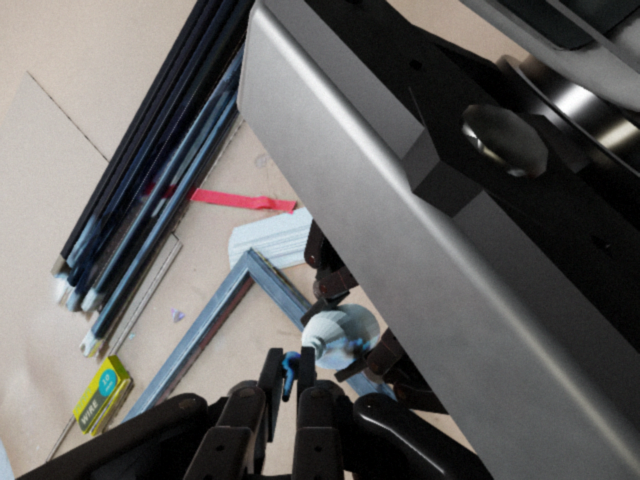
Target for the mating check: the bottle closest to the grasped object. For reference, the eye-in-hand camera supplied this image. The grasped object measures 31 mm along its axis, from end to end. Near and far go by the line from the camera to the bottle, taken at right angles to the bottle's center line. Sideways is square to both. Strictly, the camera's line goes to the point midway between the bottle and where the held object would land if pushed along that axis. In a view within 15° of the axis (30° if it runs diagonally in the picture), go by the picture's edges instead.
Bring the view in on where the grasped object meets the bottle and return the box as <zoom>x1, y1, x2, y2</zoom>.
<zoom>190, 290, 320, 420</zoom>
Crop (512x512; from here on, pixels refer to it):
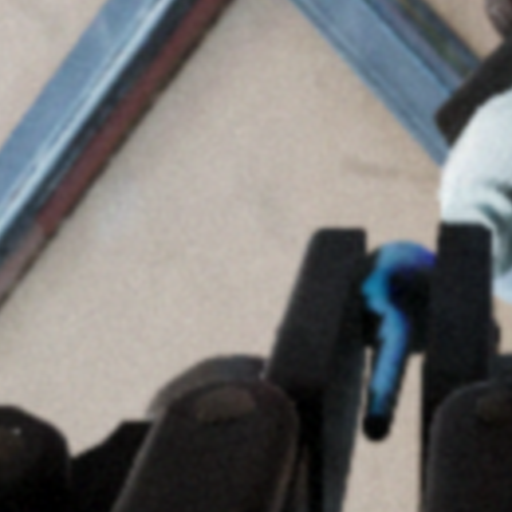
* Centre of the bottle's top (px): (467, 240)
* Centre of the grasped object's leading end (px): (401, 292)
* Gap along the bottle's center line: 18 mm
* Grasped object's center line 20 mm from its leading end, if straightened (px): (312, 341)
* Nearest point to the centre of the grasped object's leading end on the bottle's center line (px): (404, 273)
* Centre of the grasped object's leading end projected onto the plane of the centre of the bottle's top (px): (465, 258)
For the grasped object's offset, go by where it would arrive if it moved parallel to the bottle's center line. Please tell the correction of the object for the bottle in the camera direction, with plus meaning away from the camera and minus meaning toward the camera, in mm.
-2 mm
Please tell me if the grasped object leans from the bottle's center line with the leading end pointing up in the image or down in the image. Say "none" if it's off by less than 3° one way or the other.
Up
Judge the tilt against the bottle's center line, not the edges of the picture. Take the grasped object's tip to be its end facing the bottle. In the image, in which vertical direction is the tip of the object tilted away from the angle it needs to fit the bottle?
Up
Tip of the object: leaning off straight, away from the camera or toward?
Away
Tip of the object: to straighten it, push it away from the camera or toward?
Toward
